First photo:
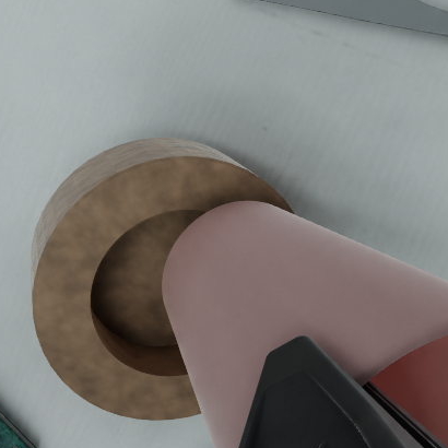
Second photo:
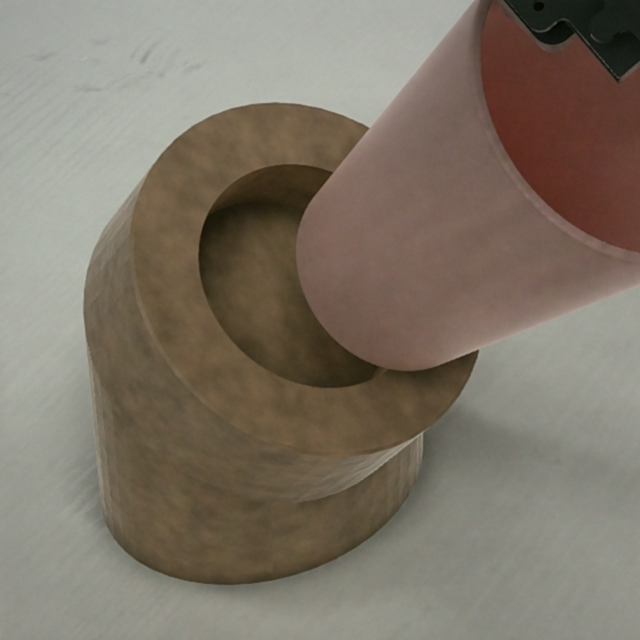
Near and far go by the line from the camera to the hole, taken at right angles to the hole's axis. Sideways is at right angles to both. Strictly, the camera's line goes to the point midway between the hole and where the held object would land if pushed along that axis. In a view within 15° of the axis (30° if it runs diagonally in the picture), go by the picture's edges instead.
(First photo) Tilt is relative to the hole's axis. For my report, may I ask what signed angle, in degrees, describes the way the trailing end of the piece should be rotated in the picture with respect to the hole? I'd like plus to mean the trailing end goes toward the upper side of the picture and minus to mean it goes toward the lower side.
+2°
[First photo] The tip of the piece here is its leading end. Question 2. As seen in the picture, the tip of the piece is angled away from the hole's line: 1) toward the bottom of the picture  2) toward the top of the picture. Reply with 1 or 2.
2
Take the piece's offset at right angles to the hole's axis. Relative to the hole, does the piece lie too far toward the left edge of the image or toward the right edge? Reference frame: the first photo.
It lies too far toward the right edge.
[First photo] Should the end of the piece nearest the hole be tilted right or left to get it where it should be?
right
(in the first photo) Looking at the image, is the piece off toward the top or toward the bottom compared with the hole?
It's off toward the top of the image.
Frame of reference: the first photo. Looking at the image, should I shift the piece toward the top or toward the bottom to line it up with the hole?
Shift it toward the bottom of the image.
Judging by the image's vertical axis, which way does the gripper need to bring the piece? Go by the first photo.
Down
